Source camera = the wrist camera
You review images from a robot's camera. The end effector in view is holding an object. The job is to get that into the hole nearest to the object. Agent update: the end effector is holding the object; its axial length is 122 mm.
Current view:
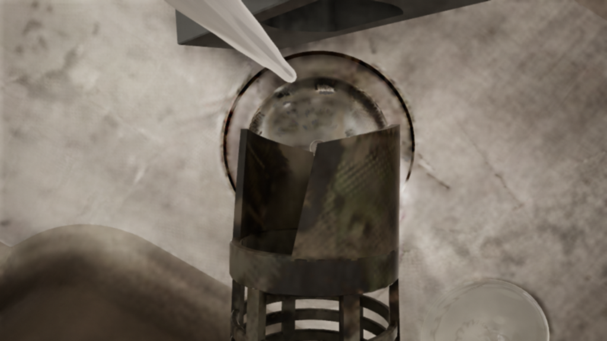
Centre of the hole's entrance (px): (329, 18)
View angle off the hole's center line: 78.0°
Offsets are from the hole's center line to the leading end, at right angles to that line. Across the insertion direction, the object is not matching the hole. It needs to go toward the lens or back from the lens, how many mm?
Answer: Back from the lens, 28.6 mm.
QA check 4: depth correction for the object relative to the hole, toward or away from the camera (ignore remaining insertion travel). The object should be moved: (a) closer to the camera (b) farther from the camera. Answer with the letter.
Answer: b
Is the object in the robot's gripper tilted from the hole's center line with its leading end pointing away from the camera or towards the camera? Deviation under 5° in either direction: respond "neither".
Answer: Away
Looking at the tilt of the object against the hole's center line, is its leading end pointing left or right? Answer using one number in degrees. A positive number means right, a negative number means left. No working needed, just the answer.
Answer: 0.9
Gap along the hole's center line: 38.5 mm
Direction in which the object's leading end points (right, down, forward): [0.01, -1.00, 0.00]
